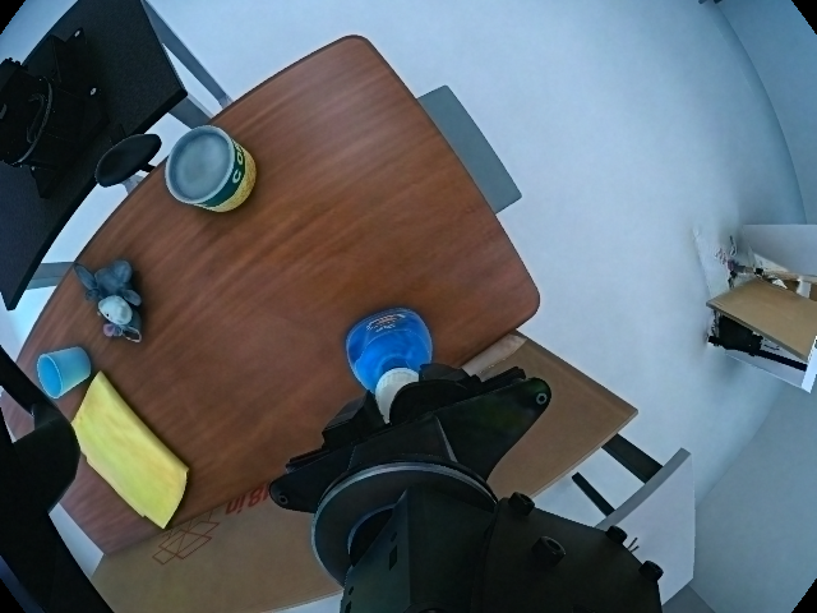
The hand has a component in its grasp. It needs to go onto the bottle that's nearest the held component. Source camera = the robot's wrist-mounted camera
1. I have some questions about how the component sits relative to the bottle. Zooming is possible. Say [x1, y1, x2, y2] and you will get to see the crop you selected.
[340, 290, 470, 420]
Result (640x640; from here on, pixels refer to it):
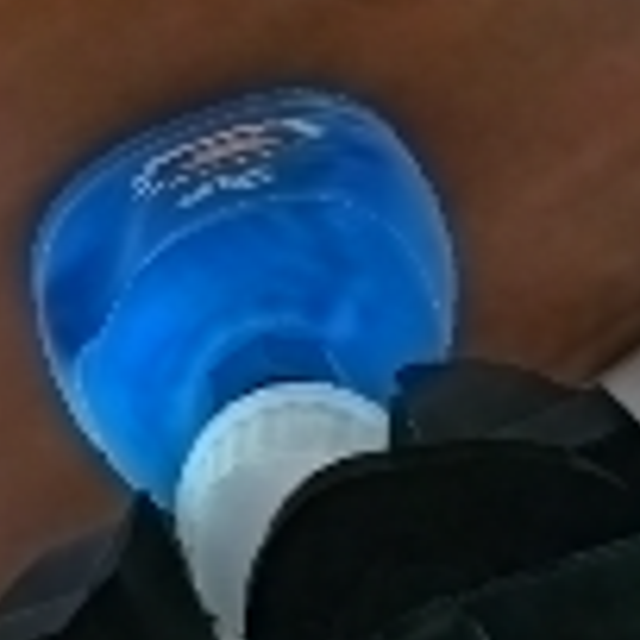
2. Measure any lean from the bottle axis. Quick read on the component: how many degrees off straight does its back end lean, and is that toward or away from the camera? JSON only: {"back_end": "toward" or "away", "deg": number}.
{"back_end": "toward", "deg": 12}
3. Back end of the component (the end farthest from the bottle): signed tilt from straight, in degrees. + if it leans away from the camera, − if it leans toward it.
-12°
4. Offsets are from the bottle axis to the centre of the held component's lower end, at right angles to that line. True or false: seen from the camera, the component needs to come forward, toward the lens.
False
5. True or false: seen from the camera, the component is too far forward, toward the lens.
True
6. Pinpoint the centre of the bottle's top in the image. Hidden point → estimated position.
[288, 442]
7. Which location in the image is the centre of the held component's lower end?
[303, 501]
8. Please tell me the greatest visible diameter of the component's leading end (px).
246 px
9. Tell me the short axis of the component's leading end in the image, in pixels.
236 px
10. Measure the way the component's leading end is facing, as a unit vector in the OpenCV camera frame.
[0.00, 0.06, 1.00]
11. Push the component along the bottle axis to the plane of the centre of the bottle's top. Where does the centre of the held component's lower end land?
[282, 420]
